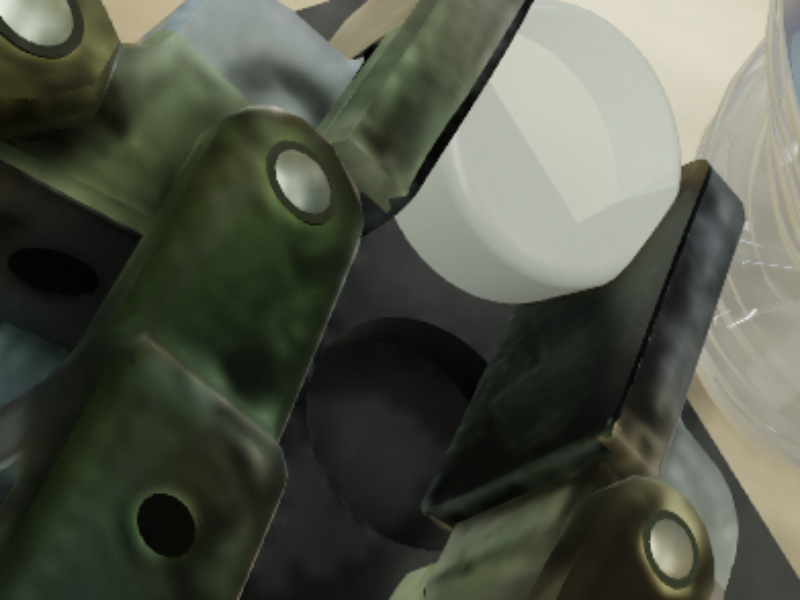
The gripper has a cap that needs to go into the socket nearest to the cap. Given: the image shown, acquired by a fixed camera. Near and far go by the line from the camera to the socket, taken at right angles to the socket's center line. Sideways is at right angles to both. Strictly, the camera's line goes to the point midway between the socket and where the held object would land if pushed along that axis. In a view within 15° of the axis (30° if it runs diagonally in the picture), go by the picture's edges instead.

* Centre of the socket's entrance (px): (420, 431)
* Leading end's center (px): (503, 165)
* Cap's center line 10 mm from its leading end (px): (565, 142)
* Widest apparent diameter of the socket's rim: 249 px
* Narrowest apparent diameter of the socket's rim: 200 px
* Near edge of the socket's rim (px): (337, 497)
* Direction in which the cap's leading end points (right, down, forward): [-0.65, 0.08, 0.76]
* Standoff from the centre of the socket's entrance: 33.9 mm
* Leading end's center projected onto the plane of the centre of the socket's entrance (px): (327, 308)
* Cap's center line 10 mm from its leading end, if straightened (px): (566, 114)
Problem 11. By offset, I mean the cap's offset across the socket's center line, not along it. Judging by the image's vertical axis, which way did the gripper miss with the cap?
Up
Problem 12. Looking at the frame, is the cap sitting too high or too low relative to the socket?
Too high
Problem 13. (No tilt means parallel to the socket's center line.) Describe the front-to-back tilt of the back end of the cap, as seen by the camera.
Leaning toward the camera
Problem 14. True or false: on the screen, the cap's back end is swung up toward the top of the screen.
False
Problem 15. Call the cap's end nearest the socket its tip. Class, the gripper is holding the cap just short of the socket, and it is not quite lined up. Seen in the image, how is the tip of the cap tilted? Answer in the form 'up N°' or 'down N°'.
up 11°
